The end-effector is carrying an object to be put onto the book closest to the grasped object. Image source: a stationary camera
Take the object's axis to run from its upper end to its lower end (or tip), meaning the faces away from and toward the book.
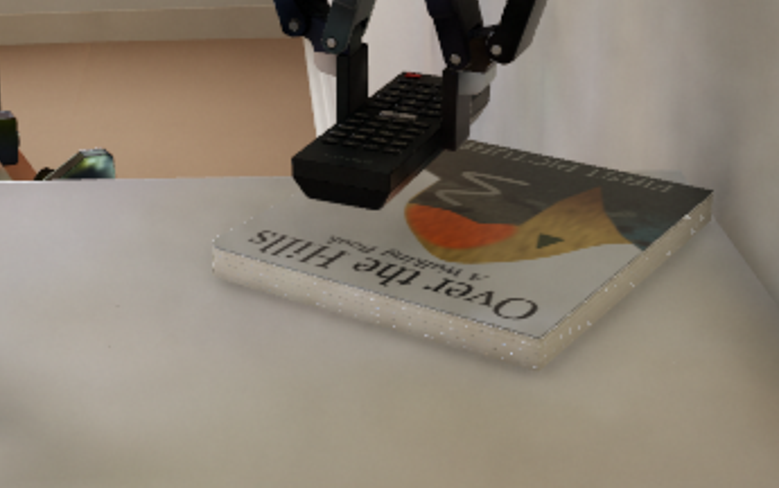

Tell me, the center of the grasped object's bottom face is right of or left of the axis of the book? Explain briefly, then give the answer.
Lower end at x=395, y=157, book at x=467, y=216
Gap along the axis ≈ 26.0 mm
Pushed straight on, it lands at x=395, y=210
Its miss has a component of 71.9 px left
Scale that way ≈ 2.22 px/mm
Offset = 71.9 / 2.22 = 32.4 mm
=> Left
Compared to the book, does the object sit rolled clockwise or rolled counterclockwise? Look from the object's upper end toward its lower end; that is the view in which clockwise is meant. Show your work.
Across its lower end, its midline runs from x=359, y=151 to x=433, y=163
Matched to the book, that would run from x=362, y=149 to x=430, y=165
So it's rolled about 9° counterclockwise
=> Counterclockwise
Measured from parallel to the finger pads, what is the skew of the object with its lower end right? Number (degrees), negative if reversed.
0
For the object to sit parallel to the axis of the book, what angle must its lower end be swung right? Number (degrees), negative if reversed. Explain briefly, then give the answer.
Lower end at x=395, y=157
20 mm back along its center line: x=396, y=115
If it were straight, that would be at x=396, y=115
The difference has a component of 0.3 px right
At about 2.25 px/mm, that's 0.3 / 2.25 = 0.1 mm
Its upper end leans asin(0.1 / 20) = 0° that way
=> 0
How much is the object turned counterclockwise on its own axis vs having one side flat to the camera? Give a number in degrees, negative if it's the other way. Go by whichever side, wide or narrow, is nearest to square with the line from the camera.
-21
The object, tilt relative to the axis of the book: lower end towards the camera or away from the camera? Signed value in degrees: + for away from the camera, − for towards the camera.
1
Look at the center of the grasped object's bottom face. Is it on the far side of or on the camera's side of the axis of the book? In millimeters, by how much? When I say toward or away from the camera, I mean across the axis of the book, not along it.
Can't tell exactly from this view: probably between 0.0 mm and 12.0 mm to the far side. A closer look or another angle would help.
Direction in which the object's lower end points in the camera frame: [0.02, 0.94, 0.35]
